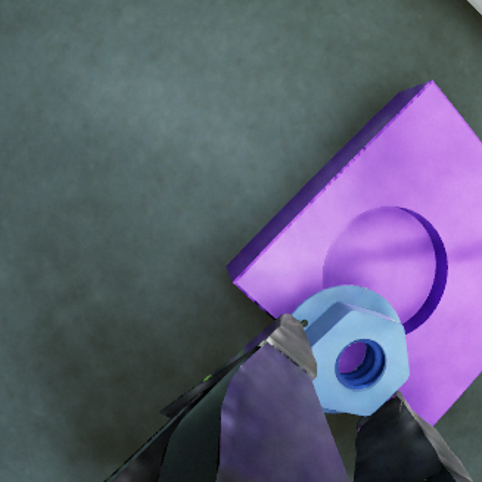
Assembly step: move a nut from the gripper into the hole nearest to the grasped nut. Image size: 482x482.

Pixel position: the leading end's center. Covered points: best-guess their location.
(341, 350)

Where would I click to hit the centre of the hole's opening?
(388, 275)

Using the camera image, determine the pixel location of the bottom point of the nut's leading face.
(342, 410)

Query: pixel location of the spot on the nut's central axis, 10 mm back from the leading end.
(357, 362)

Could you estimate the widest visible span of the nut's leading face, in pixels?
133 px

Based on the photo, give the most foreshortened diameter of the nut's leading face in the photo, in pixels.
118 px

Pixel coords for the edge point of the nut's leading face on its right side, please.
(401, 341)

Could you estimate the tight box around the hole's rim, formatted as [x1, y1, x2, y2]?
[322, 206, 447, 340]

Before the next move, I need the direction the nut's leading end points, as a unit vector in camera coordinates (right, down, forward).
[-0.36, -0.05, 0.93]

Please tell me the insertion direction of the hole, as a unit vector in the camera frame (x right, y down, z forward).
[-0.32, -0.08, 0.95]

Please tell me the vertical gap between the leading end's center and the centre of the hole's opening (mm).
12.4 mm

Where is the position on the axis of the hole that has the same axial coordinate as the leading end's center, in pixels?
(407, 284)

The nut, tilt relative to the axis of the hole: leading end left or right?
Left

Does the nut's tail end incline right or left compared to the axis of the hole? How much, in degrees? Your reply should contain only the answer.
Right, 3°

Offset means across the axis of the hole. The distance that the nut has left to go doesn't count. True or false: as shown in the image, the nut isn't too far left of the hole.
False

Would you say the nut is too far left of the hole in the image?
Yes

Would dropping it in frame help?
No
